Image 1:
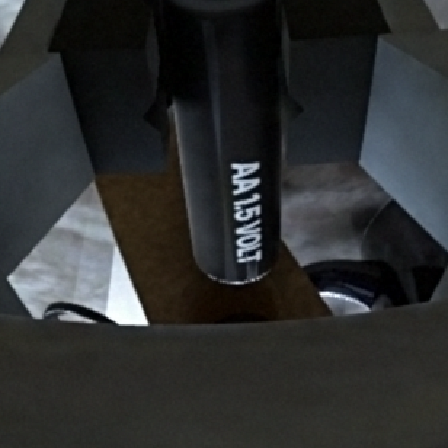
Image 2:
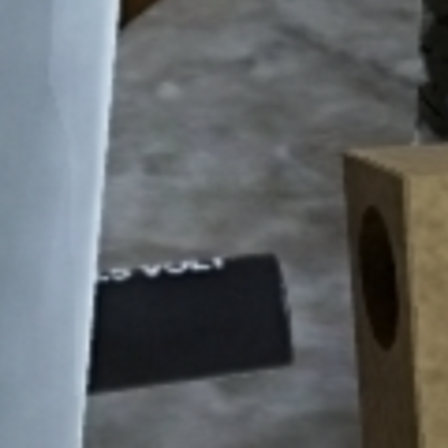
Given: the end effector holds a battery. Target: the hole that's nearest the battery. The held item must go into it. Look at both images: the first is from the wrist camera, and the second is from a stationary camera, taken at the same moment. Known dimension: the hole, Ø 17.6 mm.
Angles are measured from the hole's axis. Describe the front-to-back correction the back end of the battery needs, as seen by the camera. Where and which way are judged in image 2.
Leaning toward the camera
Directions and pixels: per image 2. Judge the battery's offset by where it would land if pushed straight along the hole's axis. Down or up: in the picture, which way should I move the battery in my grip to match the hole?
up
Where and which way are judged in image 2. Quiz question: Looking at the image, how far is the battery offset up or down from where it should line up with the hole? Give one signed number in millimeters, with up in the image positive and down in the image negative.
-3 mm
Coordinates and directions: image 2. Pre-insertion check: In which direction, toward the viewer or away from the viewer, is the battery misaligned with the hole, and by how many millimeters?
Away from the viewer, 5 mm
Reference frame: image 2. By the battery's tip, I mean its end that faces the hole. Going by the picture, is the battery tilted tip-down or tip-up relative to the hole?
tip-up
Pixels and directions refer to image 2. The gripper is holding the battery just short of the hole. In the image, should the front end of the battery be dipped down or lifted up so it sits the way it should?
down
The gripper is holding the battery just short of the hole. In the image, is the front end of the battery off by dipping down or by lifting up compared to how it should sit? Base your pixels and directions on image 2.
up
